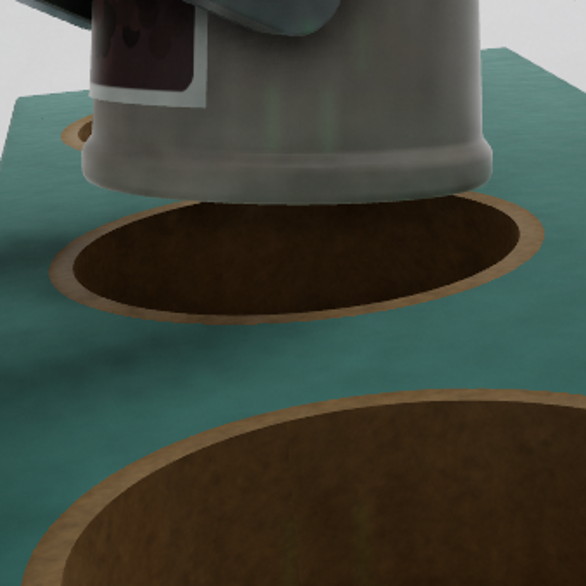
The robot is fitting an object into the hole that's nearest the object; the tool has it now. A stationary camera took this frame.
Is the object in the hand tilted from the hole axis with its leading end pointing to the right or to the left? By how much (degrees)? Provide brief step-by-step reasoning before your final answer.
Leading end at [286, 180]
10 mm back along its center line: [288, 87]
If it were straight, that would be at [279, 89]
The difference has a component of 9.3 px to the right
At about 9.35 px/mm, that's 9.3 / 9.35 = 1.0 mm
Its rear end leans asin(1.0 / 10) = 6° that way, so its leading end points to the left
Answer: 6° left

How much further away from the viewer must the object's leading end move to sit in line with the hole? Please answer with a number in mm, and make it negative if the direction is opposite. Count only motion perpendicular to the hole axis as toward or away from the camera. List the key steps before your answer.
Leading end at [286, 180], hole at [295, 243]
Gap along the axis ≈ 6.9 mm
Pushed straight in, it lands at [291, 242]
Its miss has a component of 1.1 px away from the viewer
Scale that way ≈ 2.46 px/mm
Offset = 1.1 / 2.46 = 0.4 mm
Answer: -0.4

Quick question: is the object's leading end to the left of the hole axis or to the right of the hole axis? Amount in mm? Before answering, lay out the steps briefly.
Leading end at [286, 180], hole at [295, 243]
Gap along the axis ≈ 6.9 mm
Pushed straight in, it lands at [291, 242]
Its miss has a component of 3.1 px to the left
Scale that way ≈ 9.07 px/mm
Offset = 3.1 / 9.07 = 0.3 mm
Answer: 0.3 mm left

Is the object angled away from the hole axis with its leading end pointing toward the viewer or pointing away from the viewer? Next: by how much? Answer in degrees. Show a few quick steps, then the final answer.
If it were straight, the object would be seen about 77° from end-on
It's seen about 83° from end-on
Its rear end leans 83 - 77 = 6° away from the viewer, so its leading end points toward the viewer
Answer: 6° toward
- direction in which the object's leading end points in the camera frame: [-0.02, 0.97, 0.24]
